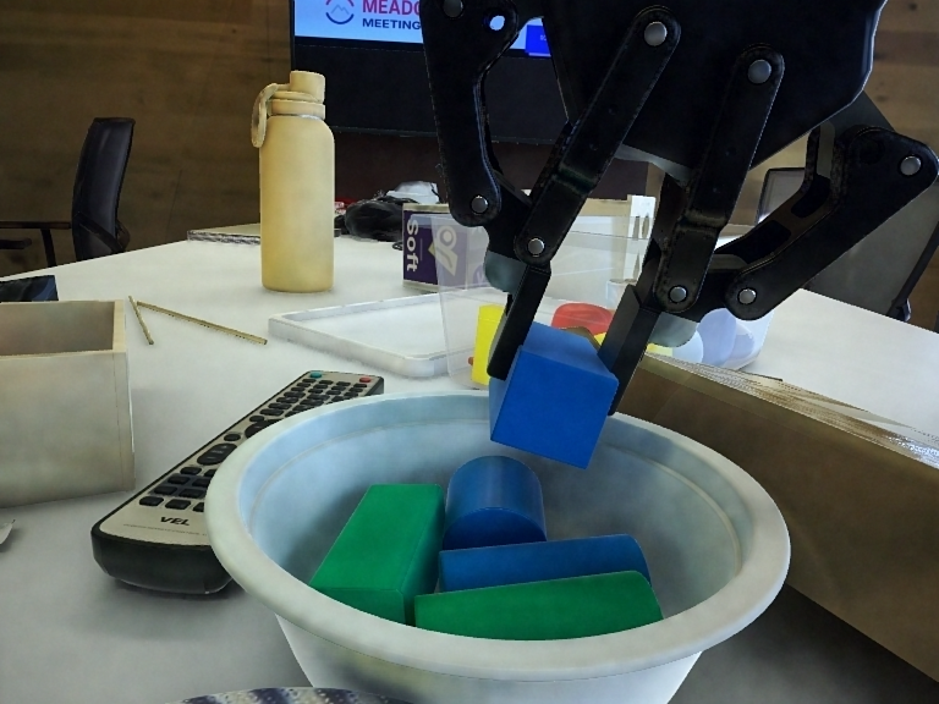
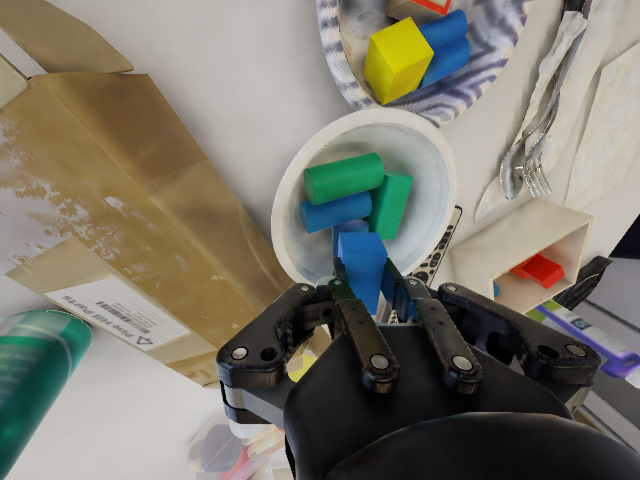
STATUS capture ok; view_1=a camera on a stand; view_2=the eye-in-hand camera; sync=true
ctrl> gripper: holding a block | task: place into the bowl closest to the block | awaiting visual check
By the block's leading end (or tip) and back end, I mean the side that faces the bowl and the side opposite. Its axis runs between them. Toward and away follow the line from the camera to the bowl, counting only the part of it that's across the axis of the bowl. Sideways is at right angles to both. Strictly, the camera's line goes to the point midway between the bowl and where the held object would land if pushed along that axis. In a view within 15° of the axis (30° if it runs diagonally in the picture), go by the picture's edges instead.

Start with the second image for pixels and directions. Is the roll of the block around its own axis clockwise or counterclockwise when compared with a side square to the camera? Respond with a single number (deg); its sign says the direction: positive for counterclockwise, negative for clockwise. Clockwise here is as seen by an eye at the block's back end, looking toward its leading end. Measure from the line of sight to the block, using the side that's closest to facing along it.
-17
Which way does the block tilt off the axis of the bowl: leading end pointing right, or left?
right
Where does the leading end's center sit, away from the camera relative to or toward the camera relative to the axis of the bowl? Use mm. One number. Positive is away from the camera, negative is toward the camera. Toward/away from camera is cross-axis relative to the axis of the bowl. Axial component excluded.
19.6
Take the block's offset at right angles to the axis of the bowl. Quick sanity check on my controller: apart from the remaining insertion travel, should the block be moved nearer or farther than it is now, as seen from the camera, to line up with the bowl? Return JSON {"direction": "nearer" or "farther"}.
{"direction": "nearer"}
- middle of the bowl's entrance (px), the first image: (496, 475)
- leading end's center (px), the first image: (530, 422)
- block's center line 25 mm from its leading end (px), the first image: (555, 354)
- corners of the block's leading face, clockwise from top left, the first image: (487, 384), (561, 407), (586, 471), (489, 442)
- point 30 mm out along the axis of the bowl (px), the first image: (503, 375)
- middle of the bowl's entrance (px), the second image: (370, 222)
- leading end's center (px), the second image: (354, 263)
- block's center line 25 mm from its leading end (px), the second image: (360, 283)
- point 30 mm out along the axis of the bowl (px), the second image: (391, 240)
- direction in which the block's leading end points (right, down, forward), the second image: [-0.02, -0.51, 0.86]
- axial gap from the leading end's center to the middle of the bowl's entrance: 4.0 mm
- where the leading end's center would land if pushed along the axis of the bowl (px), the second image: (353, 260)
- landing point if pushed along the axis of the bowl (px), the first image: (529, 433)
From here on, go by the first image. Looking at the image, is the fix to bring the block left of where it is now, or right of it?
The fix is to bring it left.
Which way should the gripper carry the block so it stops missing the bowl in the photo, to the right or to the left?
It should carry it to the left.
